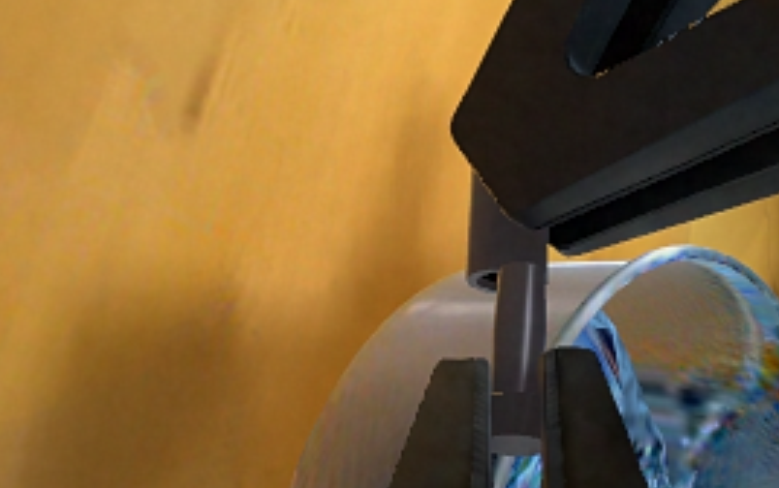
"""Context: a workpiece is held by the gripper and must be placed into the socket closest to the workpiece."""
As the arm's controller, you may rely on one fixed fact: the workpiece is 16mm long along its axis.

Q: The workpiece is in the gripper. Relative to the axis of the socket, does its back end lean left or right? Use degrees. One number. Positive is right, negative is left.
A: -0.2
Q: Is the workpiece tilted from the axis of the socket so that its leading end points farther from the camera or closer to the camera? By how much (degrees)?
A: farther, 4.7°
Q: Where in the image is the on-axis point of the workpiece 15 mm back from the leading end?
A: (515, 434)
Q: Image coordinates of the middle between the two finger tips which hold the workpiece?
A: (515, 392)
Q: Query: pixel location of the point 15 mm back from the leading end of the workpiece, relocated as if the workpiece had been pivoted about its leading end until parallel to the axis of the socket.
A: (515, 437)
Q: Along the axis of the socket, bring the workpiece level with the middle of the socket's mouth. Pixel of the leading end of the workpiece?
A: (522, 262)
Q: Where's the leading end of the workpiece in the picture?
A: (522, 271)
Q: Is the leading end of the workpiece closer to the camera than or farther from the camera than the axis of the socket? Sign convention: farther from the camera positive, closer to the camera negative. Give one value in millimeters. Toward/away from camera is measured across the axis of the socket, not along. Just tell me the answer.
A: -6
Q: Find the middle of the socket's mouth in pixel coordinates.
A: (507, 281)
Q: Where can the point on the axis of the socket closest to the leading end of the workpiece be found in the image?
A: (506, 290)
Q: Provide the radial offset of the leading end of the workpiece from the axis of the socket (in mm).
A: 6 mm
